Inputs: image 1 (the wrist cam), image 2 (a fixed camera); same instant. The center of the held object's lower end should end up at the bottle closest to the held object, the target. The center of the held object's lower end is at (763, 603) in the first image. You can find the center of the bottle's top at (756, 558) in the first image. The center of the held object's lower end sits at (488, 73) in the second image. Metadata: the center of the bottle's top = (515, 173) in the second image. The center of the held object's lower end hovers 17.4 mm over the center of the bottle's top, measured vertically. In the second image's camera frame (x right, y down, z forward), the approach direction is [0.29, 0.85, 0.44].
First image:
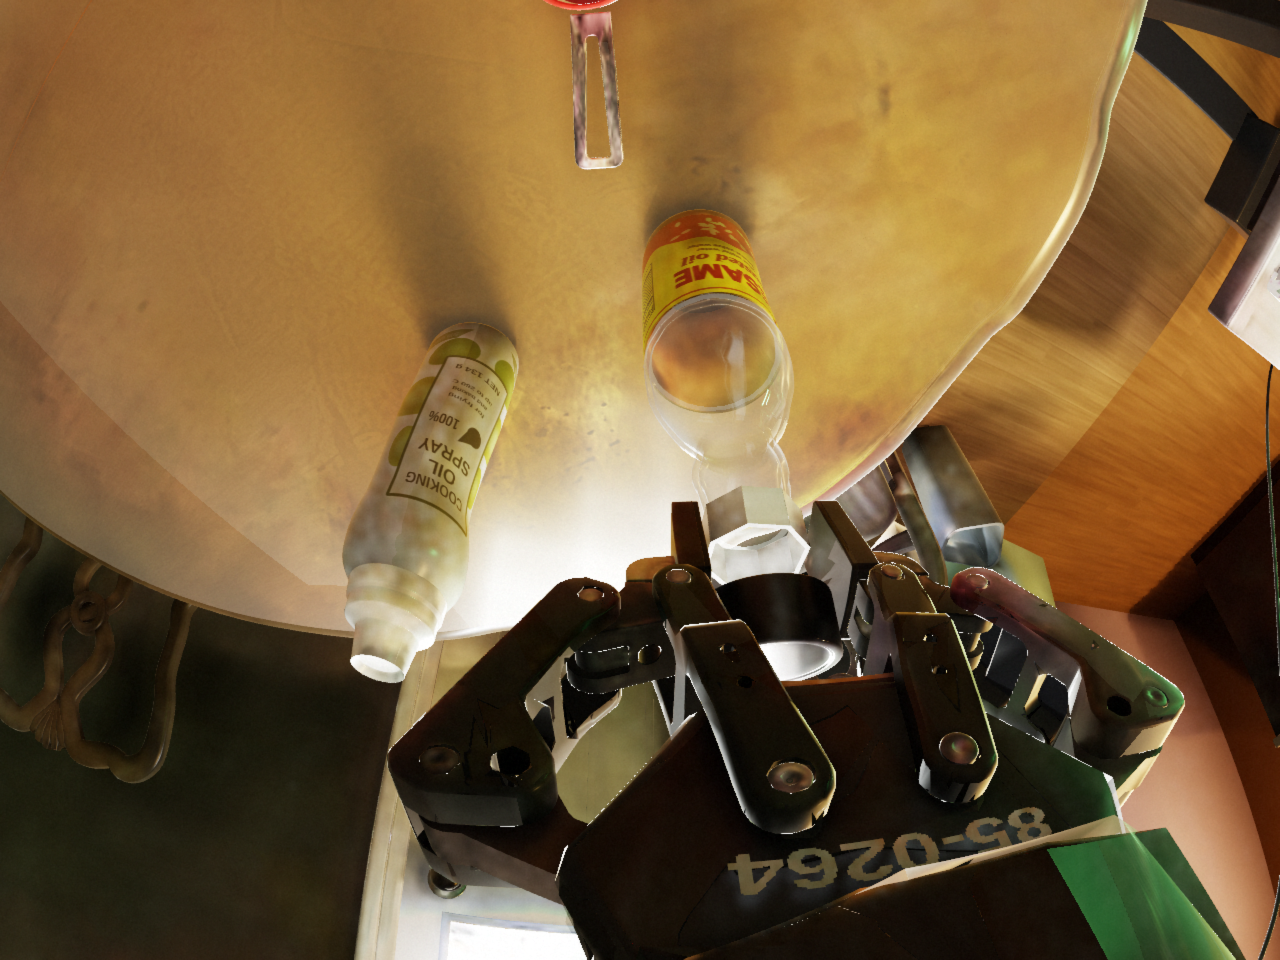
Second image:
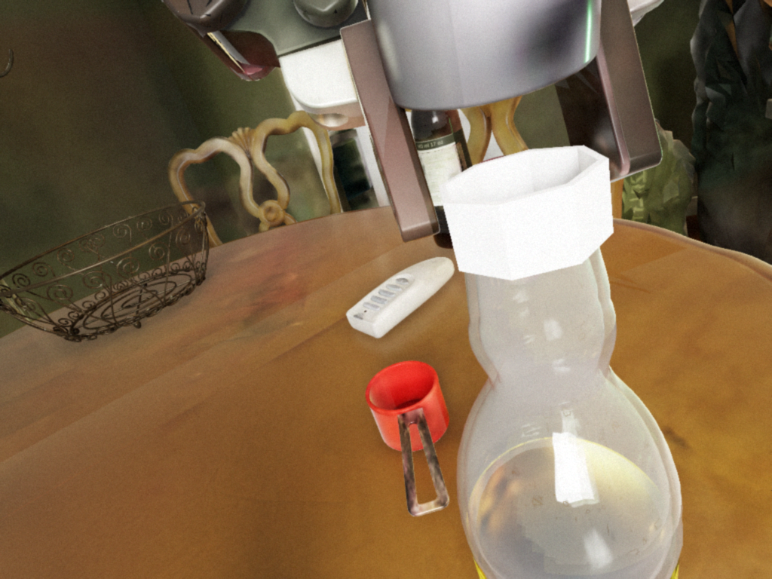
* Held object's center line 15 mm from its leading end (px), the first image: (770, 659)
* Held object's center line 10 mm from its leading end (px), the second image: (481, 7)
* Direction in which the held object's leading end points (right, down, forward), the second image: [0.25, 0.77, 0.58]
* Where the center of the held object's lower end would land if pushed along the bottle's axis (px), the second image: (505, 170)
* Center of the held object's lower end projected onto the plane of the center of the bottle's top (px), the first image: (755, 550)
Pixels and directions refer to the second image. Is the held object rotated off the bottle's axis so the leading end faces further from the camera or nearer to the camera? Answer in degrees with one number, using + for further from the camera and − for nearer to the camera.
8.9
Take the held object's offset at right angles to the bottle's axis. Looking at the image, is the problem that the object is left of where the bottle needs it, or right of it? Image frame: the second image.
It's left of it.
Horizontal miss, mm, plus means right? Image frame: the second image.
-1.8 mm
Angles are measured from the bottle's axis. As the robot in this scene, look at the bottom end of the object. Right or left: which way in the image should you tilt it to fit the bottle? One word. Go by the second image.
right
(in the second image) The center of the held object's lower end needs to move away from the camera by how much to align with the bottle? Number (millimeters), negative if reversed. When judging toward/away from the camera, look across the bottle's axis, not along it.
-3.1
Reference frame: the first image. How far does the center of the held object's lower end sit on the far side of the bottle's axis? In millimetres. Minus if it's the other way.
-3.5
